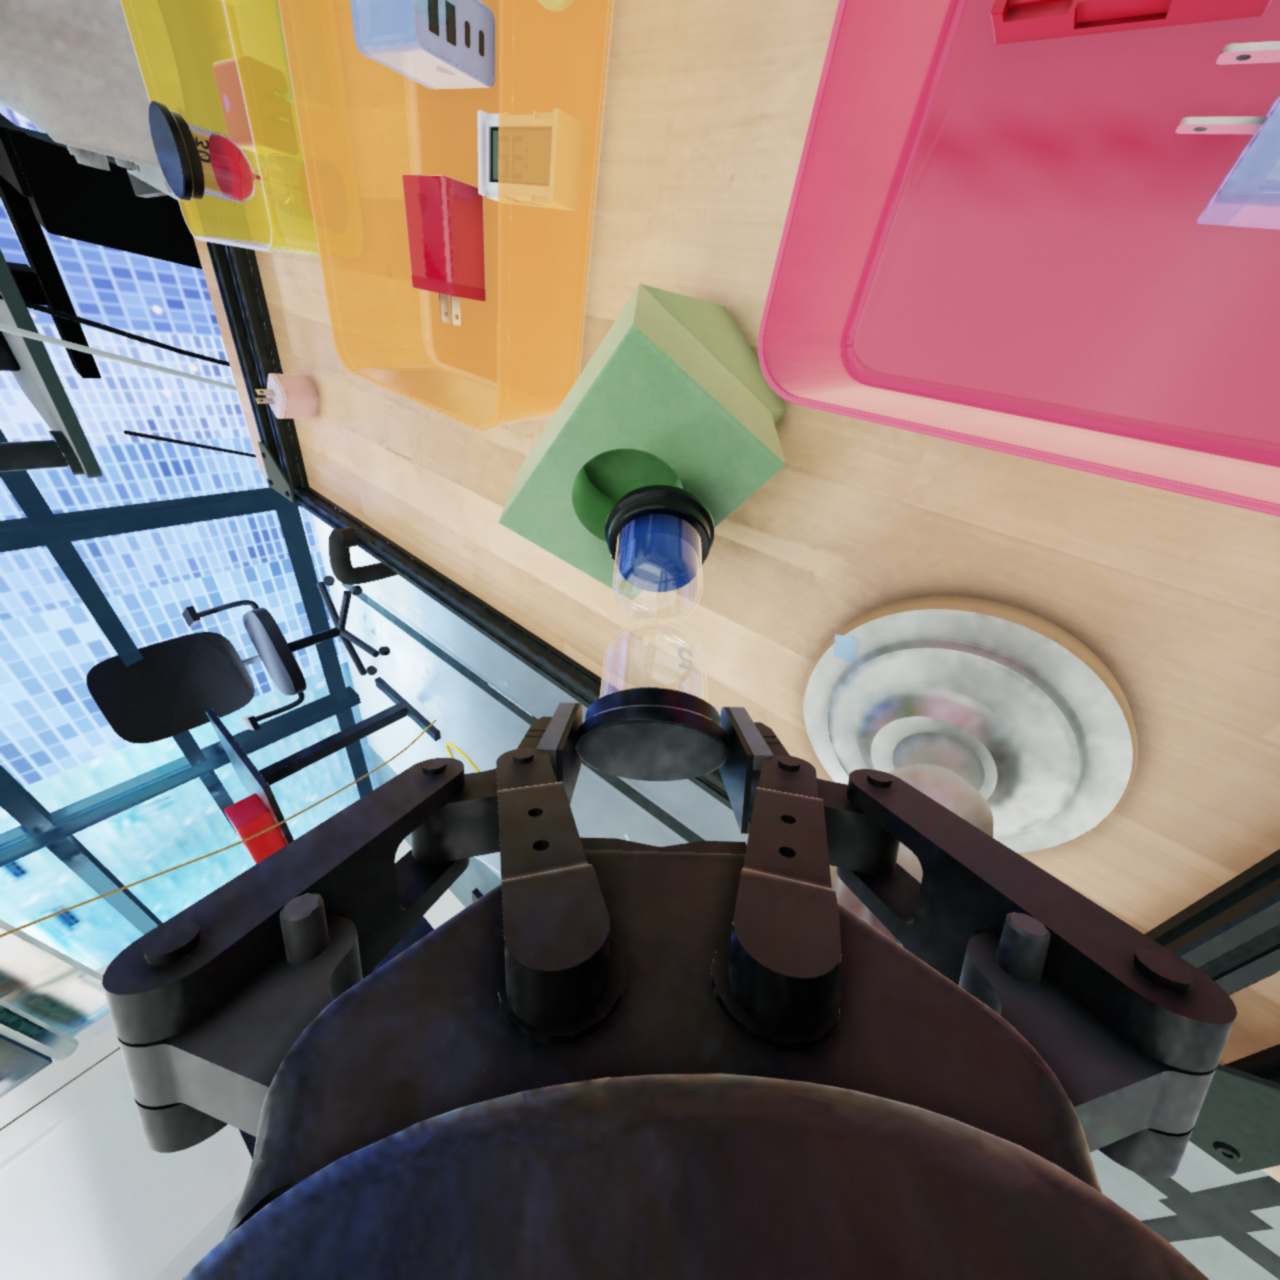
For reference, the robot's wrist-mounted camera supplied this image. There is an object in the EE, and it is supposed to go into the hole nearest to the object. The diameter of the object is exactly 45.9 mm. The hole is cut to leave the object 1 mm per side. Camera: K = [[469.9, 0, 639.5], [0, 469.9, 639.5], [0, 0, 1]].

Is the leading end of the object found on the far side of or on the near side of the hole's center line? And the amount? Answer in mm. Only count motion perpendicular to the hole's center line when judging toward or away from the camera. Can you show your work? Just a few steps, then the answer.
Leading end at (659, 529), hole at (628, 502)
Gap along the axis ≈ 8.5 mm
Pushed straight in, it lands at (659, 517)
Its miss has a component of 13.5 px to the far side
Scale that way ≈ 1.97 px/mm
Offset = 13.5 / 1.97 = 6.9 mm
So: 6.9 mm to the far side
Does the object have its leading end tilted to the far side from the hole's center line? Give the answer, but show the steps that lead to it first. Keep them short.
If it were straight, the object would be seen about 37° from end-on
It's seen about 40° from end-on
Its rear end leans 40 - 37 = 3° to the far side, so its leading end points to the near side
So: no
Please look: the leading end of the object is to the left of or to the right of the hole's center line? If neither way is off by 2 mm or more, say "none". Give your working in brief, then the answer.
Leading end at (659, 529), hole at (628, 502)
Gap along the axis ≈ 8.5 mm
Pushed straight in, it lands at (659, 517)
Its miss has a component of 32.7 px right
Scale that way ≈ 2.31 px/mm
Offset = 32.7 / 2.31 = 14.2 mm
So: right
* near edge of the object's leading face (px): (664, 483)
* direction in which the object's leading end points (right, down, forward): [0.05, -0.81, 0.59]
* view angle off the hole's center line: 34°
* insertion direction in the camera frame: [0.04, -0.77, 0.64]
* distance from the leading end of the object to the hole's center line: 15.7 mm
